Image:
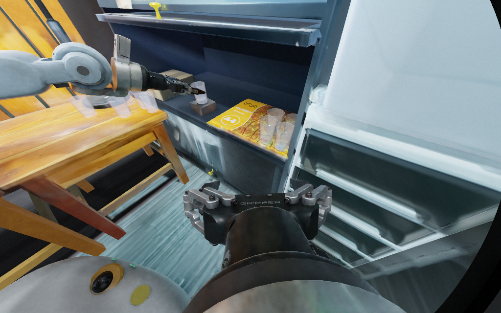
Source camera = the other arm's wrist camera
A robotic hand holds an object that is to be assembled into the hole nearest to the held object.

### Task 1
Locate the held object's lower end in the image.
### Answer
(202, 101)

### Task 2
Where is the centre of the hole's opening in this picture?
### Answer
(202, 102)

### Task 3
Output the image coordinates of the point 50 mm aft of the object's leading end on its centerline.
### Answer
(199, 89)

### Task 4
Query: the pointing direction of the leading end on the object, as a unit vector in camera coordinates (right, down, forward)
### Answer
[0.05, 0.68, 0.73]

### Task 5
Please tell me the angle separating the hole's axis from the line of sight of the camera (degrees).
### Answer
65 degrees

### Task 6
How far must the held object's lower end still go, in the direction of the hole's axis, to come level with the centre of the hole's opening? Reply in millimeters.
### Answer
Can't tell exactly from this far: probably 0 to 32 mm. A closer look would help.

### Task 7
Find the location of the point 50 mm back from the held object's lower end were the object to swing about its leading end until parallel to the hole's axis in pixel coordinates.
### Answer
(200, 89)

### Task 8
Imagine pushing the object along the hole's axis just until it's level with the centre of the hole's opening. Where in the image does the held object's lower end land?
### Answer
(202, 102)
